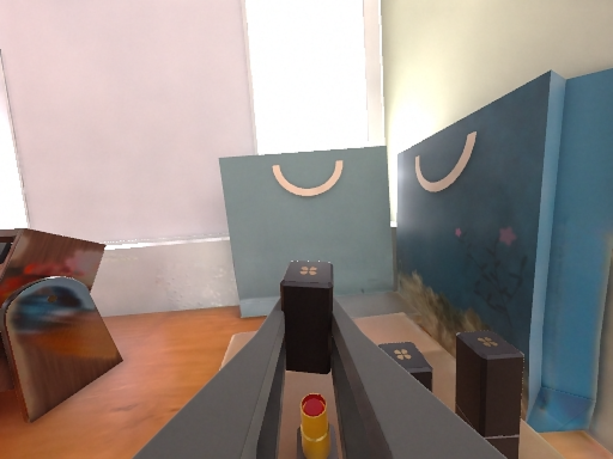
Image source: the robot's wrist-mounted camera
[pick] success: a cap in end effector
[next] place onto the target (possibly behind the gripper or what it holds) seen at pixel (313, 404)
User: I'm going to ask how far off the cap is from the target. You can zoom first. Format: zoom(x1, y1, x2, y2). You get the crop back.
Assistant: zoom(180, 239, 400, 459)
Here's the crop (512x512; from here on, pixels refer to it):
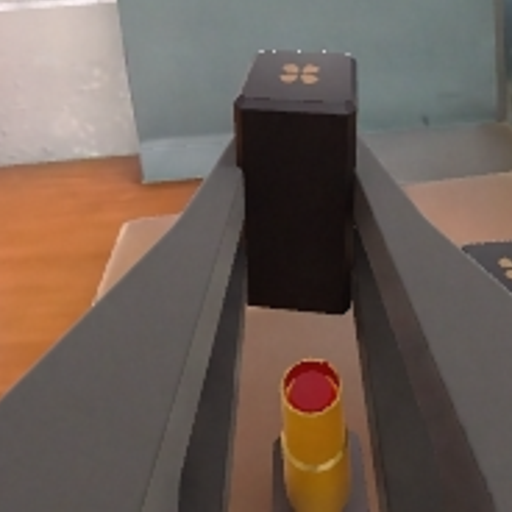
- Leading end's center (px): (300, 264)
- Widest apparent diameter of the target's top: 62 px
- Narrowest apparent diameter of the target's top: 56 px
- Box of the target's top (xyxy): [280, 358, 341, 416]
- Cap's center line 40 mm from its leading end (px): (300, 92)
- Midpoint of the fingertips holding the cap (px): (296, 154)
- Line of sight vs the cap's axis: 42.7 degrees
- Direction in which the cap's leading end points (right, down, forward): [0.01, 0.95, 0.30]
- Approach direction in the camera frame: [0.07, 0.99, 0.12]
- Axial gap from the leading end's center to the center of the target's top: 28.6 mm
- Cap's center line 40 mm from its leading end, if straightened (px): (285, 77)
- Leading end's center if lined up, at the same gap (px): (301, 262)
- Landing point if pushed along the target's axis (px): (310, 387)
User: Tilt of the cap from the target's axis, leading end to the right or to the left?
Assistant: Left
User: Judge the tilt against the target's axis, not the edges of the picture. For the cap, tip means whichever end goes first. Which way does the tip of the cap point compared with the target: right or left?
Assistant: Left
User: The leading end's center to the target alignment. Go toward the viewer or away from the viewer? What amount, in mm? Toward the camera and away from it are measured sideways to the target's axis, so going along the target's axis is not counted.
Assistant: Away, 0.5 mm
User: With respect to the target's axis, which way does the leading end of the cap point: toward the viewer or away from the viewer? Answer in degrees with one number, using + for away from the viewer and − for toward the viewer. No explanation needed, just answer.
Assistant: 10.5
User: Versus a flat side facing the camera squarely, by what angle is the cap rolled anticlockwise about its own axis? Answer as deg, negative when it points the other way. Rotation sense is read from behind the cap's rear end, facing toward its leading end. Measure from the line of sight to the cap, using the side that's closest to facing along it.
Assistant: -5.8
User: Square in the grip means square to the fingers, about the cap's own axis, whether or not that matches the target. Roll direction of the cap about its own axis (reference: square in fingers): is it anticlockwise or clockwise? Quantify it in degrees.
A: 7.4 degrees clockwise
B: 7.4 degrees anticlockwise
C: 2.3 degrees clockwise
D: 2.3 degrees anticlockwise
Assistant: A
